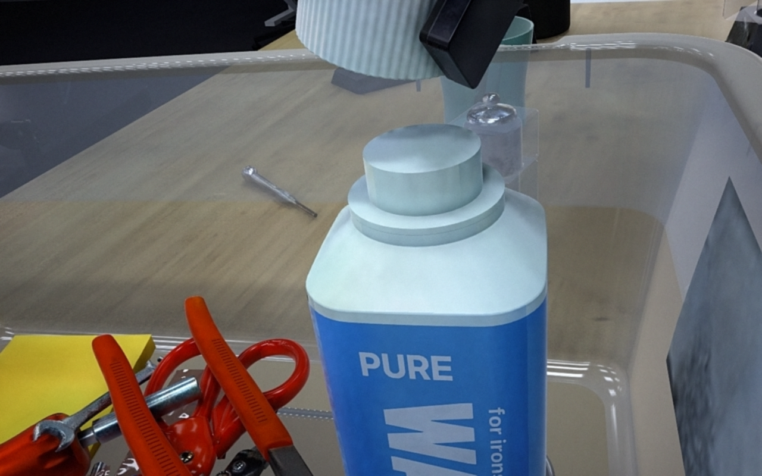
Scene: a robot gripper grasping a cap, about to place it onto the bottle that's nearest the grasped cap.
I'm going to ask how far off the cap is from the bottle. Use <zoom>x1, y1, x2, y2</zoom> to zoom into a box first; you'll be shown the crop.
<zoom>240, 0, 550, 310</zoom>
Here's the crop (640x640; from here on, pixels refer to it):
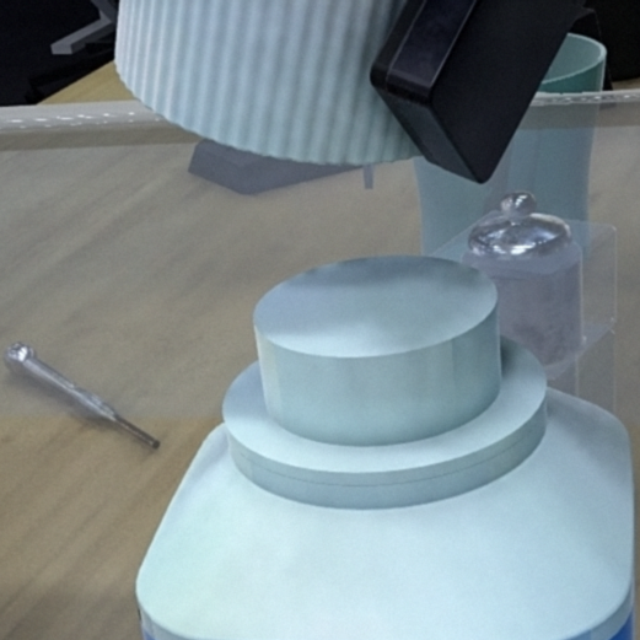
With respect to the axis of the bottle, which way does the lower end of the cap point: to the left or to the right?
Left
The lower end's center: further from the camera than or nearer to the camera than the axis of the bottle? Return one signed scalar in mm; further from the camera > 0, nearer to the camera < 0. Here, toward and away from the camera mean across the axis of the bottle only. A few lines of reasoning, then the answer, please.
Lower end at (293, 82), bottle at (374, 302)
Gap along the axis ≈ 22.7 mm
Pushed straight on, it lands at (315, 268)
Its miss has a component of 40.6 px further from the camera
Scale that way ≈ 3.29 px/mm
Offset = 40.6 / 3.29 = 12.3 mm
Answer: 12.3
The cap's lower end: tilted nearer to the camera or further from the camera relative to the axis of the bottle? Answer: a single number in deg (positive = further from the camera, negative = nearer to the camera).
9
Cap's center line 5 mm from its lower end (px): (300, 40)
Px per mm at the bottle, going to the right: 8.7
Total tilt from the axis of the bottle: 18 deg
